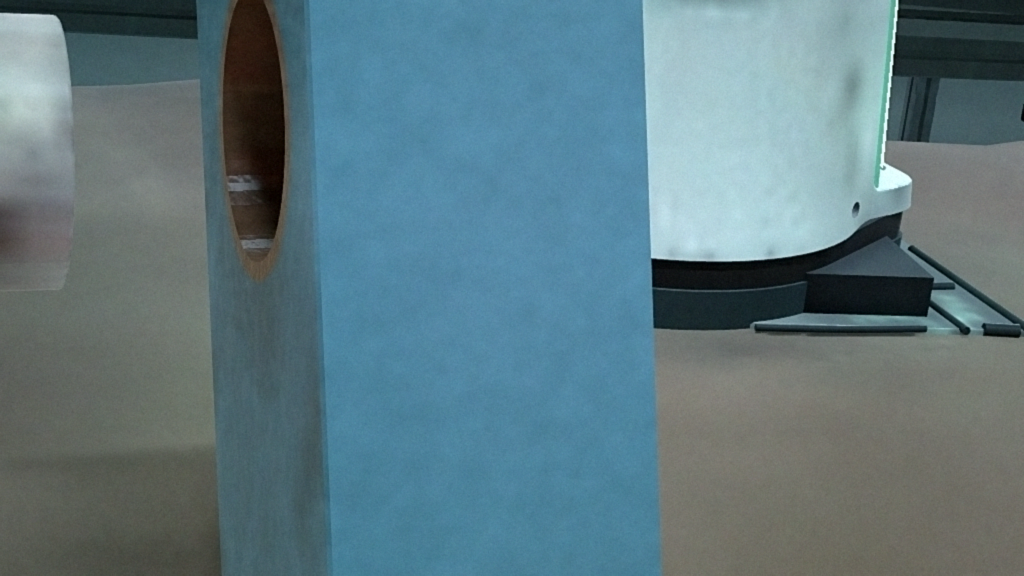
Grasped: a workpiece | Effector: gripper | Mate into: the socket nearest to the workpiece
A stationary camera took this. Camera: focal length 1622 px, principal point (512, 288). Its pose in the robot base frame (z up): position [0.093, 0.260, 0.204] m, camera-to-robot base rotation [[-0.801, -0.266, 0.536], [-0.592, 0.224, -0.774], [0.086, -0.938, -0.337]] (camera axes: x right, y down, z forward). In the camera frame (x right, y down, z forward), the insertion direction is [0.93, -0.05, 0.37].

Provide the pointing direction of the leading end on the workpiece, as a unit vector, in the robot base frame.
[-0.54, -0.84, -0.02]
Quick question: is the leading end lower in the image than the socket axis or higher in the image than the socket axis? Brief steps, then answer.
Leading end at (58, 153), socket at (251, 126)
Gap along the axis ≈ 31.0 mm
Pushed straight in, it lands at (249, 150)
Its miss has a component of 23.4 px toward the bottom of the picture
Scale that way ≈ 6.04 px/mm
Offset = 23.4 / 6.04 = 3.9 mm
=> lower
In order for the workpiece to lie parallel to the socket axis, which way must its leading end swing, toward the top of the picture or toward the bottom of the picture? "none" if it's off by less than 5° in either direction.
none
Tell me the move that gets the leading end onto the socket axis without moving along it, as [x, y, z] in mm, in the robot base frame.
[-0.5, 0.3, 4.2]
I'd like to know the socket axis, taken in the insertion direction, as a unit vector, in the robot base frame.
[-0.53, -0.85, 0.00]
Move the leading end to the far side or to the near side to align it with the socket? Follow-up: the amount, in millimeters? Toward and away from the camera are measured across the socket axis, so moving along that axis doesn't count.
near side, 1.6 mm
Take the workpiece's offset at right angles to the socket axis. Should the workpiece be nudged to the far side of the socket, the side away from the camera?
No
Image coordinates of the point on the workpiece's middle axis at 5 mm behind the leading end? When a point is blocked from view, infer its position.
(25, 153)
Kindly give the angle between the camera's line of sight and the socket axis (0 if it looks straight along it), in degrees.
77°
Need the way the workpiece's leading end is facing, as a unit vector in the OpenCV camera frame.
[0.93, -0.03, 0.37]
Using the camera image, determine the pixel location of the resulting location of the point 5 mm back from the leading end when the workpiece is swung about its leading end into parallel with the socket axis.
(25, 153)
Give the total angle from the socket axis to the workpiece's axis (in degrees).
1°
